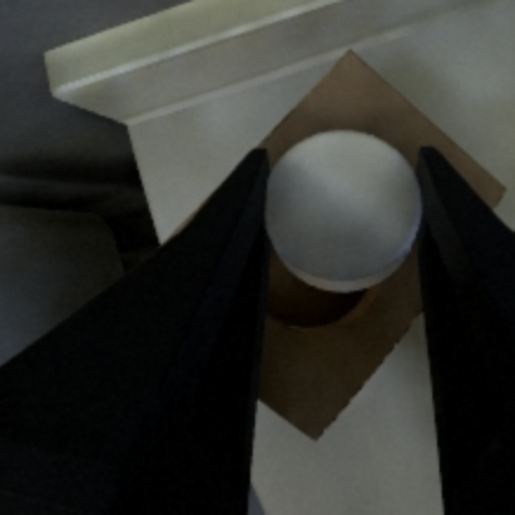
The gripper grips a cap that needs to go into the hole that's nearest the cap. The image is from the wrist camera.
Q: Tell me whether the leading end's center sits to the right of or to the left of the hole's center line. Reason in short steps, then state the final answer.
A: Leading end at (342, 220), hole at (315, 260)
Gap along the axis ≈ 17.5 mm
Pushed straight in, it lands at (323, 227)
Its miss has a component of 7.1 px to the right
Scale that way ≈ 4.13 px/mm
Offset = 7.1 / 4.13 = 1.7 mm
Answer: right

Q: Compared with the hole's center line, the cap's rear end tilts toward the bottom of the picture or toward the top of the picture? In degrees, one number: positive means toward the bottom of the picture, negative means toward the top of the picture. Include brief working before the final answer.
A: Leading end at (342, 220)
10 mm back along its center line: (342, 208)
If it were straight, that would be at (356, 216)
The difference has a component of 7.9 px toward the top of the picture
At about 5.06 px/mm, that's 7.9 / 5.06 = 1.6 mm
Its rear end leans asin(1.6 / 10) = 9° that way, so its leading end points toward the bottom of the picture
Answer: -9

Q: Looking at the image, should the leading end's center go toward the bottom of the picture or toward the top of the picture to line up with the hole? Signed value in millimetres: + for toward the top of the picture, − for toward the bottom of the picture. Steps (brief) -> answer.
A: Leading end at (342, 220), hole at (315, 260)
Gap along the axis ≈ 17.5 mm
Pushed straight in, it lands at (323, 227)
Its miss has a component of 33.2 px toward the top of the picture
Scale that way ≈ 4.12 px/mm
Offset = 33.2 / 4.12 = 8.1 mm
Answer: -8.1

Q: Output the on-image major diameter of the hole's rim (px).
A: 143 px

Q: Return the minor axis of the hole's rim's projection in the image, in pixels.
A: 140 px

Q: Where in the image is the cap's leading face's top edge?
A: (342, 153)
